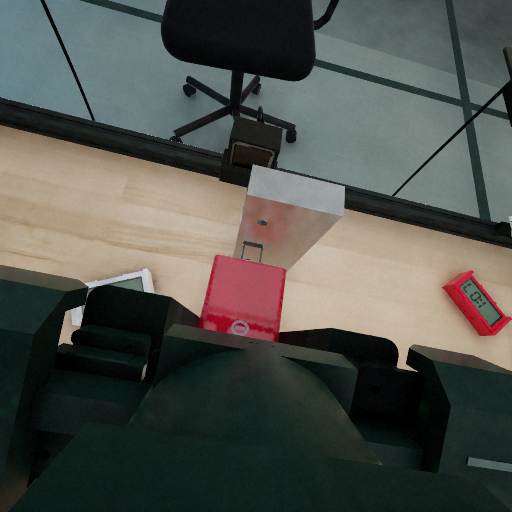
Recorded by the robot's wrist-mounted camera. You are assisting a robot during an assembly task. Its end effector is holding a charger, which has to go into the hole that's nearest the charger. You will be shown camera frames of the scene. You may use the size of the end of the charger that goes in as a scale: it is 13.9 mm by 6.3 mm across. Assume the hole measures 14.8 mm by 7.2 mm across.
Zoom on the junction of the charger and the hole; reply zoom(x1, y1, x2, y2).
zoom(200, 210, 320, 330)
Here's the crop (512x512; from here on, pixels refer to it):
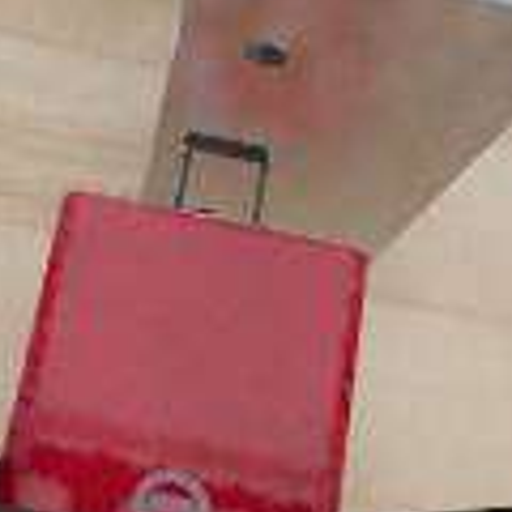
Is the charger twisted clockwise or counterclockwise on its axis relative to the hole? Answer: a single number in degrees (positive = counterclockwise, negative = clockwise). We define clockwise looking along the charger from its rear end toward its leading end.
+0.4
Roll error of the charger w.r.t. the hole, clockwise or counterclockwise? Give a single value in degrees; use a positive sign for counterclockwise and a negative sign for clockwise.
+0.4
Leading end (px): (225,157)
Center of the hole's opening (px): (227,148)
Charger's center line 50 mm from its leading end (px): (171,457)
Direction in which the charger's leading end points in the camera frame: [0.16, -0.91, 0.39]
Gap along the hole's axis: 3.0 mm
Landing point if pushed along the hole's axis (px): (228,141)
